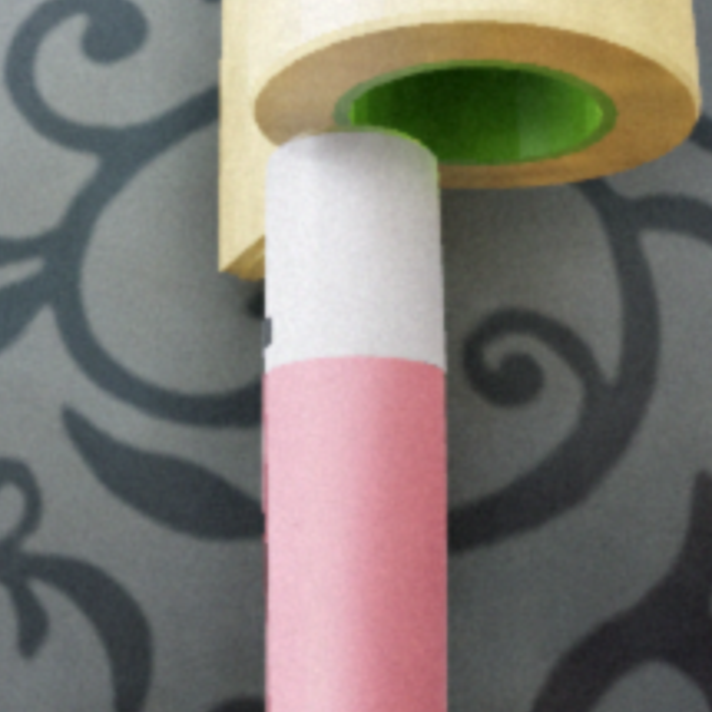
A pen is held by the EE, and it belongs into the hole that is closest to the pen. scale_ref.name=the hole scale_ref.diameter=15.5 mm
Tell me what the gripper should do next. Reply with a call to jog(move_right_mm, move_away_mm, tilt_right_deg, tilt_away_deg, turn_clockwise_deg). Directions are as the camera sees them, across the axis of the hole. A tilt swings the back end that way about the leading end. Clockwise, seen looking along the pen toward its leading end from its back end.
jog(7.9, -5.2, 0, 2, 0)
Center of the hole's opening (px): (475,118)
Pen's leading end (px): (351,152)
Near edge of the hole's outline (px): (481,66)
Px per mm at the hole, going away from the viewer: 6.1
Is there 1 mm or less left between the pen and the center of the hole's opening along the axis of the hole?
Yes
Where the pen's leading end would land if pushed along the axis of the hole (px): (351,148)
